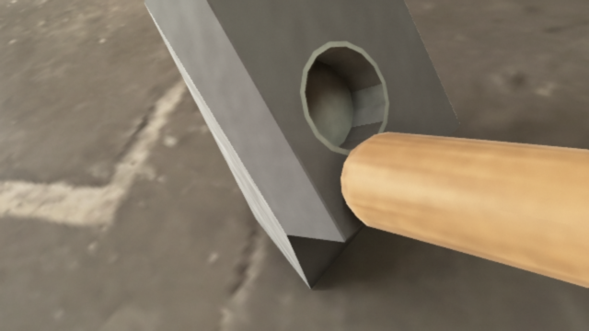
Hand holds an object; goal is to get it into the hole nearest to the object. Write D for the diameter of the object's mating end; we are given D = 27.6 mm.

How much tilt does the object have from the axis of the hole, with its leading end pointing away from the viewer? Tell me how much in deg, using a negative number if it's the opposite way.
-1

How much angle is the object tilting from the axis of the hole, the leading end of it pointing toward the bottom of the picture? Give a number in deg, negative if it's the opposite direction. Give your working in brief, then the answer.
Leading end at x=367, y=178
50 mm back along its center line: x=537, y=202
If it were straight, that would be at x=531, y=169
The difference has a component of 34.0 px toward the bottom of the picture
At about 4.72 px/mm, that's 34.0 / 4.72 = 7.2 mm
Its tail end leans asin(7.2 / 50) = 8° that way, so its leading end points toward the top of the picture
Answer: -8

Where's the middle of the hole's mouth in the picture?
x=347, y=98

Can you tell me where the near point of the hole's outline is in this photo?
x=305, y=102

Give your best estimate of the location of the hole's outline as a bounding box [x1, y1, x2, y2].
[305, 46, 384, 149]

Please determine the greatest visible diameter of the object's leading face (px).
77 px

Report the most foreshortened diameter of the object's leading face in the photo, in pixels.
54 px

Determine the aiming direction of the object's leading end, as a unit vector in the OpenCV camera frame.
[-0.59, -0.08, 0.80]

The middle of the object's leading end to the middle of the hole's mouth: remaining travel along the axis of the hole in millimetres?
4.3 mm

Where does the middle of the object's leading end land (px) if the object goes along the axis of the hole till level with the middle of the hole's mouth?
x=357, y=178
